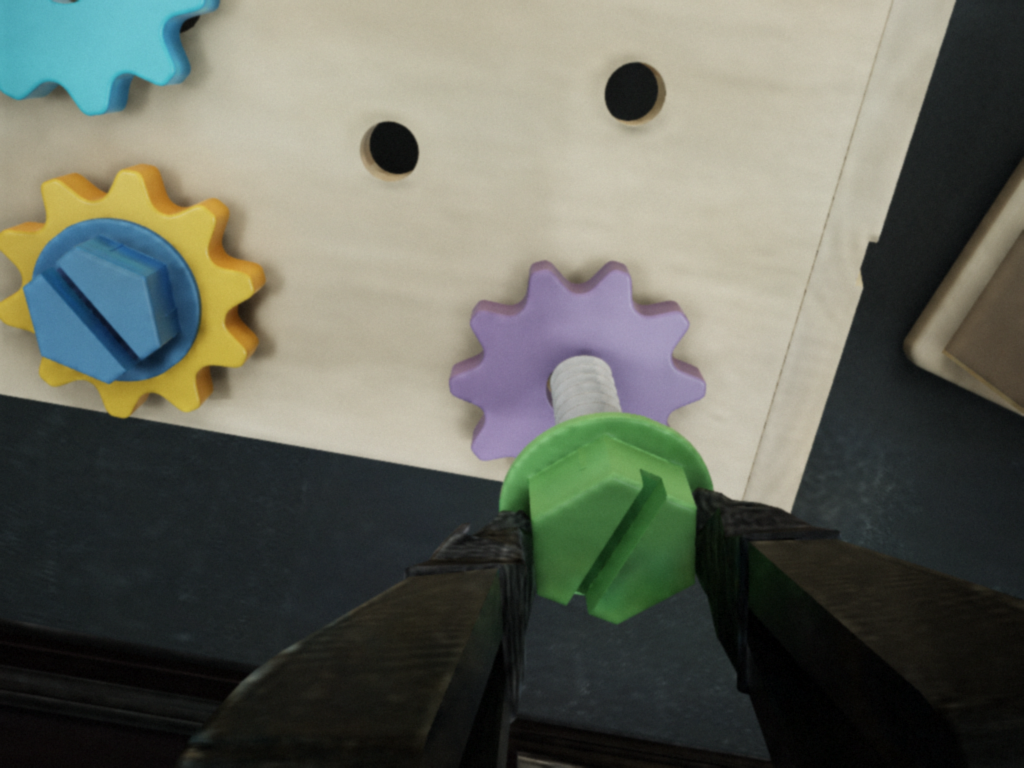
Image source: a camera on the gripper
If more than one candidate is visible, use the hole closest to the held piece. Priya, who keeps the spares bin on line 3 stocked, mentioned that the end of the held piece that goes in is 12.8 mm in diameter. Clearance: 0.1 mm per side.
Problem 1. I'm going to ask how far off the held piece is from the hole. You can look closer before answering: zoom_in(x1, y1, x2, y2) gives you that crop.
zoom_in(400, 220, 690, 510)
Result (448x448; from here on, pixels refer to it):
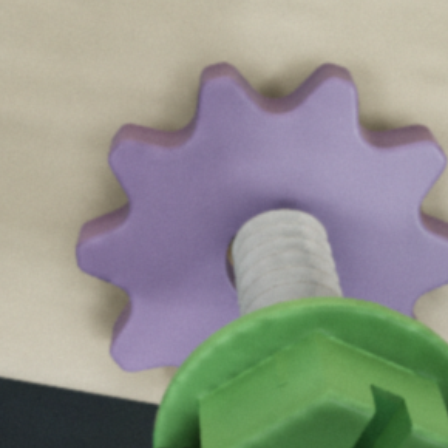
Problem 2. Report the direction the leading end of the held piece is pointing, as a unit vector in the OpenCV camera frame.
[-0.02, -0.45, 0.89]
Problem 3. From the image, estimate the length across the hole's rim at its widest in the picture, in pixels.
97 px
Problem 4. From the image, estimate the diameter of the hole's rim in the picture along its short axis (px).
90 px
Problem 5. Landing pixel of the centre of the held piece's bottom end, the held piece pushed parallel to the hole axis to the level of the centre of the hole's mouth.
(282, 231)
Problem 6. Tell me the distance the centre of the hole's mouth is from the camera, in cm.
19.6 cm
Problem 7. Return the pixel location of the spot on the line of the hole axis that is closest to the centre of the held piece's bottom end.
(275, 273)
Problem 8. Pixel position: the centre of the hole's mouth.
(274, 262)
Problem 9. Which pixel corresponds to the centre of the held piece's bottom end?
(284, 241)
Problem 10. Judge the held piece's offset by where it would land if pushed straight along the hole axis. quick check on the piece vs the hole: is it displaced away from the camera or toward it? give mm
toward the camera, 4 mm
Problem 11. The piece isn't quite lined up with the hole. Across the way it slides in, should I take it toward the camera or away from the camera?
away
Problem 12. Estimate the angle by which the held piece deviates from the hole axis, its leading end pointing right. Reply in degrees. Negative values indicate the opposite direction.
-1.2
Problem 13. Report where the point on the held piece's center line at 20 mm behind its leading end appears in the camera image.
(299, 315)
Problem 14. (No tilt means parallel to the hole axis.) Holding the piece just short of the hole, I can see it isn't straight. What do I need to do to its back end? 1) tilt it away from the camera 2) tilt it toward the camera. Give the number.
2
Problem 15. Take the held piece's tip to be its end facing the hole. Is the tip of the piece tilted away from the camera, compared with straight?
No
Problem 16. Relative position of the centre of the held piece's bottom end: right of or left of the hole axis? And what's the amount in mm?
Right, 2 mm
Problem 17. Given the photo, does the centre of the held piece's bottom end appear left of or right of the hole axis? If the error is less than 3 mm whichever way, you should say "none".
none
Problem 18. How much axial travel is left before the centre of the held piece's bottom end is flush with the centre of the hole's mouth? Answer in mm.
4 mm
